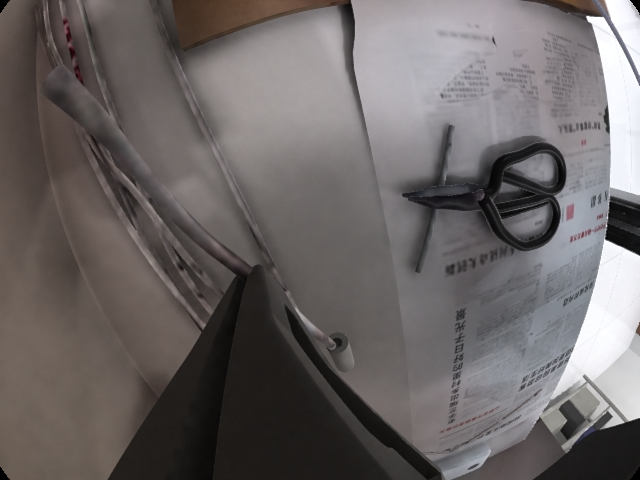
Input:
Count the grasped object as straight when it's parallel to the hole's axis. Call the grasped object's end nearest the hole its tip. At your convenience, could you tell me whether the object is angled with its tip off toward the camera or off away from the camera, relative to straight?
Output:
Away

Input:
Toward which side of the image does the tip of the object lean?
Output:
Right

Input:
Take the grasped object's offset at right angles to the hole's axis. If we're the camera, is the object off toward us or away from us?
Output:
toward us

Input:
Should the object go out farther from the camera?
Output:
Yes

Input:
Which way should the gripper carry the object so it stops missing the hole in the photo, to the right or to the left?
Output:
It should carry it to the right.

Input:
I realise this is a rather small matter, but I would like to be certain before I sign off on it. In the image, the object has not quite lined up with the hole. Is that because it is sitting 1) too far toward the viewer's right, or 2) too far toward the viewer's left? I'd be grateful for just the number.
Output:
2

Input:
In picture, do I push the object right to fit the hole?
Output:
Yes
